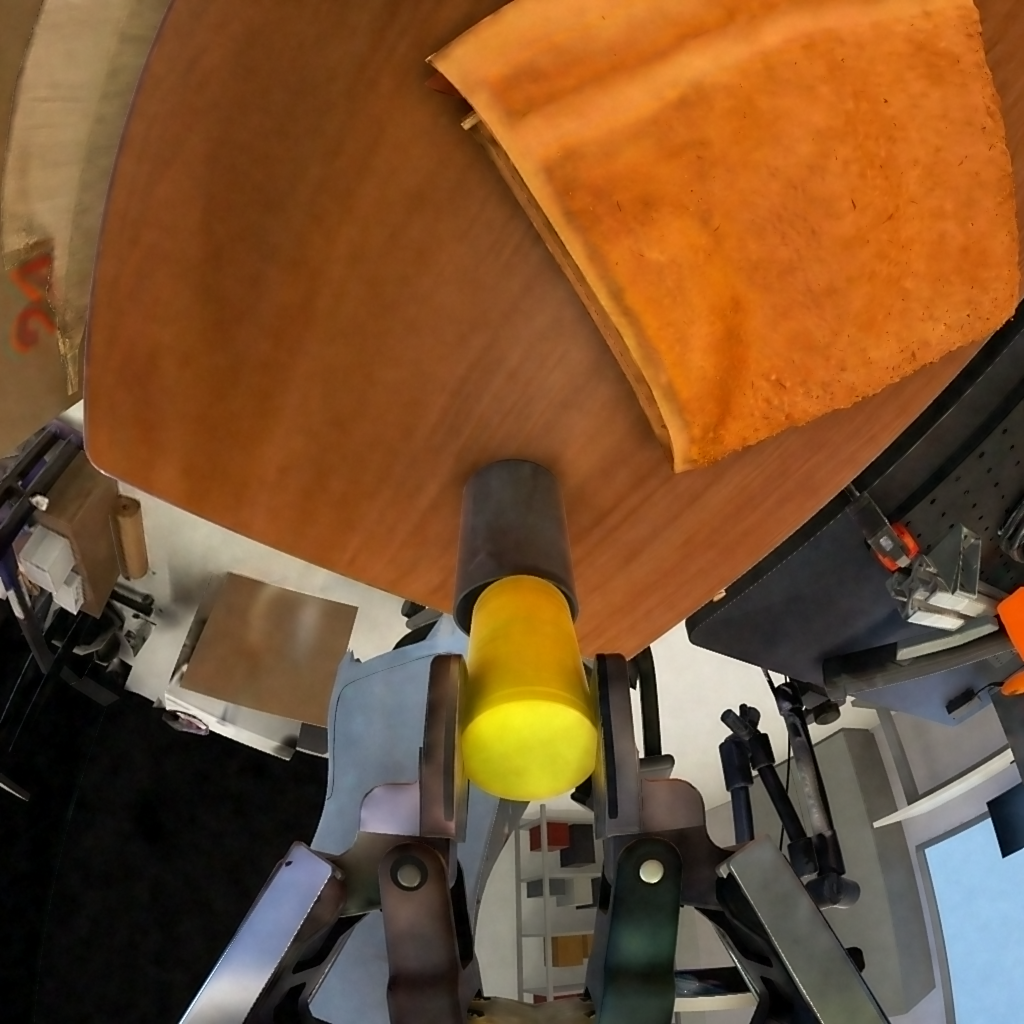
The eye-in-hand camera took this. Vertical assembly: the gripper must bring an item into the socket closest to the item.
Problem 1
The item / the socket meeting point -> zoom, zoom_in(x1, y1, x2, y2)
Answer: zoom_in(250, 360, 800, 910)
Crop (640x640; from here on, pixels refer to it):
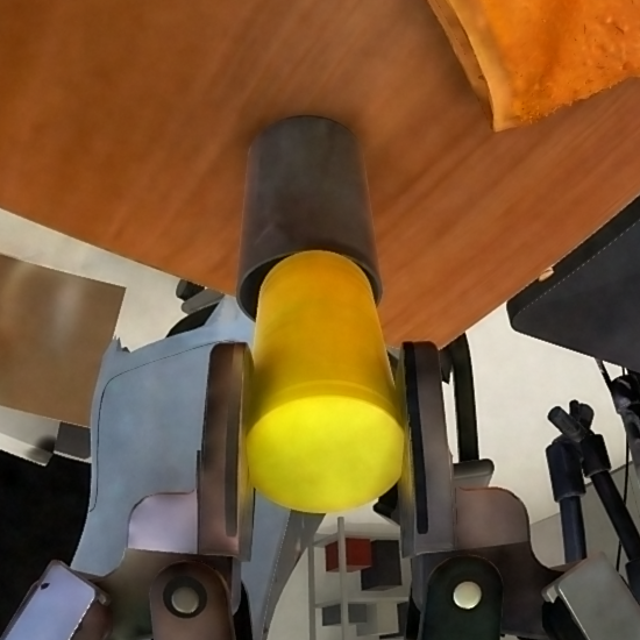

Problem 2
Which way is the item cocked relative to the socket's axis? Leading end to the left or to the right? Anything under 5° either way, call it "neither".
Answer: neither

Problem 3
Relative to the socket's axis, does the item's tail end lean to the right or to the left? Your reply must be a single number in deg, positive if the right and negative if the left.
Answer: 0.6

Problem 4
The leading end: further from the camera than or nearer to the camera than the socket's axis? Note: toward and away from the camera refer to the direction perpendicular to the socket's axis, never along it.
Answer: nearer

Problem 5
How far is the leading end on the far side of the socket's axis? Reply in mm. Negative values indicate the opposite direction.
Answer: -18

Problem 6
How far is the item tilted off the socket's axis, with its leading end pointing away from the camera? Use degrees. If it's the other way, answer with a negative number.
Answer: 26.2
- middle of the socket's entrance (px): (309, 297)
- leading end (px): (315, 301)
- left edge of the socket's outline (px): (239, 298)
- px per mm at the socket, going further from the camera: 1.9
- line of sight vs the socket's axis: 54.6°
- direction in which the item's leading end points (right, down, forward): [-0.01, -0.29, 0.96]
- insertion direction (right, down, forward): [-0.02, -0.68, 0.73]
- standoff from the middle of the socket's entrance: 14 mm
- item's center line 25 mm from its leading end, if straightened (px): (318, 387)
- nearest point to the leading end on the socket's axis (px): (310, 338)
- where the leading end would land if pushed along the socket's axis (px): (314, 259)
